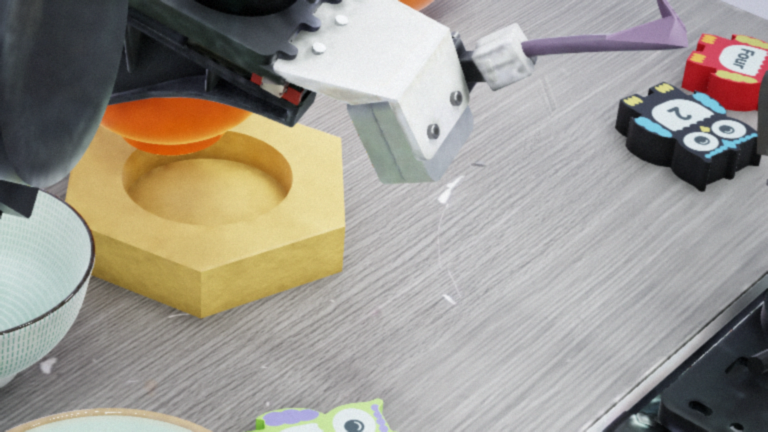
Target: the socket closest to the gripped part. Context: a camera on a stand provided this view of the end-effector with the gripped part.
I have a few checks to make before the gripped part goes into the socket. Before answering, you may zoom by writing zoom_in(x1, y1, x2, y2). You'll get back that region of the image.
zoom_in(10, 0, 440, 430)
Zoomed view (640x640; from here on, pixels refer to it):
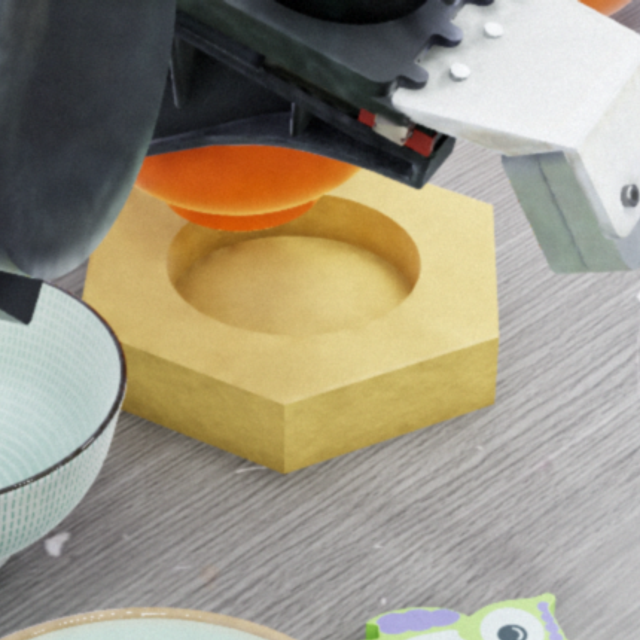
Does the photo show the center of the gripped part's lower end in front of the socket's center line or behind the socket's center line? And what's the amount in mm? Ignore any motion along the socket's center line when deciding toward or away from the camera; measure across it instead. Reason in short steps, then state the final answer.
Lower end at (242, 186), socket at (294, 260)
Gap along the axis ≈ 21.2 mm
Pushed straight in, it lands at (242, 241)
Its miss has a component of 18.7 px away from the viewer
Scale that way ≈ 1.76 px/mm
Offset = 18.7 / 1.76 = 10.6 mm
Final answer: Behind, 10.6 mm
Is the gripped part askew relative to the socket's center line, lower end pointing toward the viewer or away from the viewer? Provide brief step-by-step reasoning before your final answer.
If it were straight, the gripped part would be seen about 57° from end-on
It's seen about 56° from end-on
Its back end leans 57 - 56 = 1° toward the viewer, so its lower end points away from the viewer
Final answer: Away
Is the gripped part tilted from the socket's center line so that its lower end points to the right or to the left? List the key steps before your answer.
Lower end at (242, 186)
10 mm back along its center line: (241, 160)
If it were straight, that would be at (242, 159)
The difference has a component of 0.9 px to the left
At about 3.21 px/mm, that's 0.9 / 3.21 = 0.3 mm
Its back end leans asin(0.3 / 10) = 2° that way, so its lower end points to the right
Final answer: Right
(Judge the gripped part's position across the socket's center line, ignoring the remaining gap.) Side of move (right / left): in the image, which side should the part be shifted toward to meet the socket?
Right
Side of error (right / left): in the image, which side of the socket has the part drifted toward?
Left
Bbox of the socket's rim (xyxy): [165, 192, 420, 335]
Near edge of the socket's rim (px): (294, 335)
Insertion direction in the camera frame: [-0.07, 0.81, 0.58]
